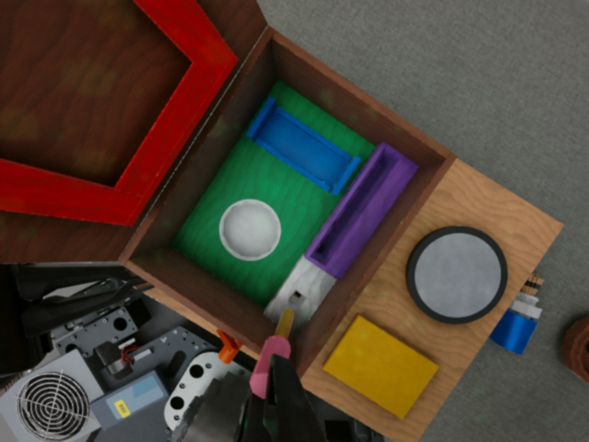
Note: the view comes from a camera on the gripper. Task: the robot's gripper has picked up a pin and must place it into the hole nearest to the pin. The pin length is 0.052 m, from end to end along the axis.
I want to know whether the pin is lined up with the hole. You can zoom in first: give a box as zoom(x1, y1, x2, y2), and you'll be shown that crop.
zoom(240, 260, 340, 360)
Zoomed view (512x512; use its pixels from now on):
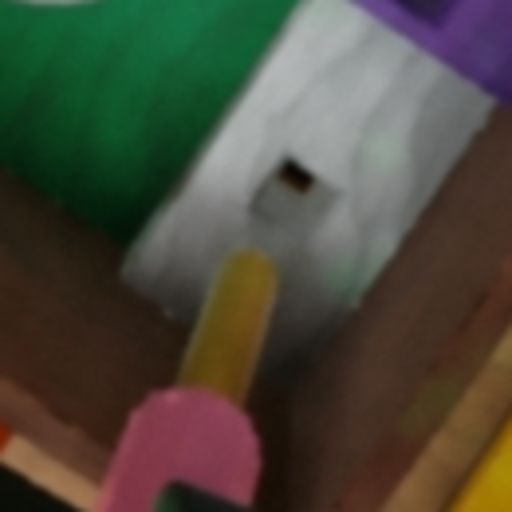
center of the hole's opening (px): (296, 200)
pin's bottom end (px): (252, 262)
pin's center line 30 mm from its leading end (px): (191, 449)
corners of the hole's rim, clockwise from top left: (287, 153), (345, 191), (306, 248), (248, 209)
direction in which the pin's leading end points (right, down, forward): [0.16, -0.24, 0.96]
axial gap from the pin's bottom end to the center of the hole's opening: 22 mm
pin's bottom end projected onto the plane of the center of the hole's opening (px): (258, 194)

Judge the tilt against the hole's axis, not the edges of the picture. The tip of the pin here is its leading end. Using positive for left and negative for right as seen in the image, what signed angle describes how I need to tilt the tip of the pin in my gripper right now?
8°

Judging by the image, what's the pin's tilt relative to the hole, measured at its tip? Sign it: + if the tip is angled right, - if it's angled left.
8°

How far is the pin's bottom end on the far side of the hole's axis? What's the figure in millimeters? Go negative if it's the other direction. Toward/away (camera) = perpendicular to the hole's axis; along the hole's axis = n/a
-1

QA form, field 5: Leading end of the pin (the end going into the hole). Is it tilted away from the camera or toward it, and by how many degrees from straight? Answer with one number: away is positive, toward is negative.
-11°

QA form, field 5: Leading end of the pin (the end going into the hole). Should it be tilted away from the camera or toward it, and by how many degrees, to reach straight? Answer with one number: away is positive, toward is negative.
11°
